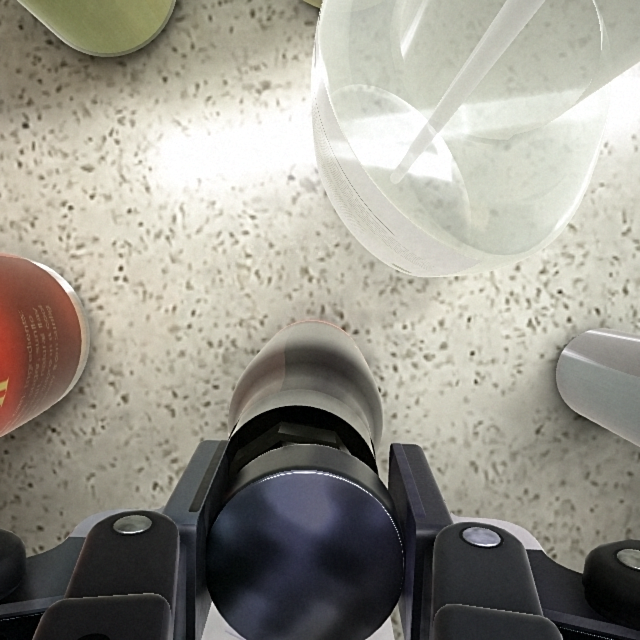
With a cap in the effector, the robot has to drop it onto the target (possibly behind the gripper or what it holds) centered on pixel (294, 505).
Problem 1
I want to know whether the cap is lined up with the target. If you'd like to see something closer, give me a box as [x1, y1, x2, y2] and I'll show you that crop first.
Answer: [170, 320, 490, 640]
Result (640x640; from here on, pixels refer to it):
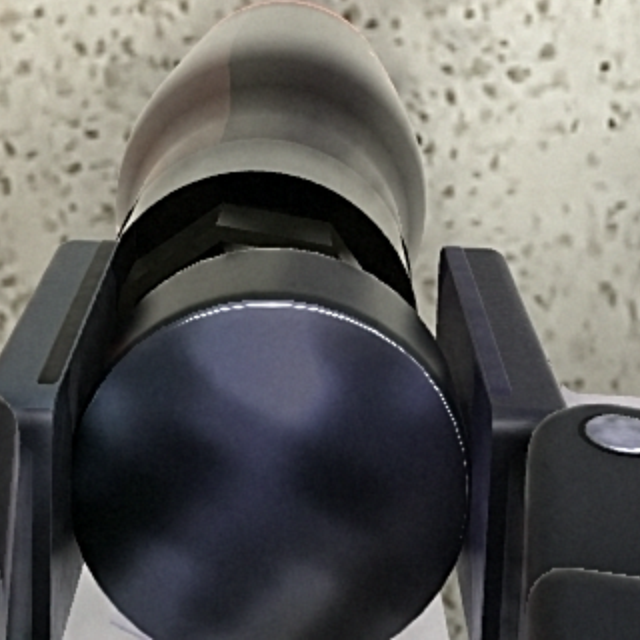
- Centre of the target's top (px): (249, 370)
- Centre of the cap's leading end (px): (274, 421)
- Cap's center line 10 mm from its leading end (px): (270, 478)
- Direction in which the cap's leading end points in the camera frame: [0.01, -0.13, 0.99]
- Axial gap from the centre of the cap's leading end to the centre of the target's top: 0.003 m
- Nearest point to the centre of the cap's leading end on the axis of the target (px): (247, 382)
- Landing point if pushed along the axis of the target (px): (275, 408)
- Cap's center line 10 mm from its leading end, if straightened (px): (270, 470)

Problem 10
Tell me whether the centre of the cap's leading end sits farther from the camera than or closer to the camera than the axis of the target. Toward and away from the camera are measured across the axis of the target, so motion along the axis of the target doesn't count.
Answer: Farther

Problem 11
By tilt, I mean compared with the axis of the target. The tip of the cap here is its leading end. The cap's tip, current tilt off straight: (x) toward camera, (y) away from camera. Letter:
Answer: x

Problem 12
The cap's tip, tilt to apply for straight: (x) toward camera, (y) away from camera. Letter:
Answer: y
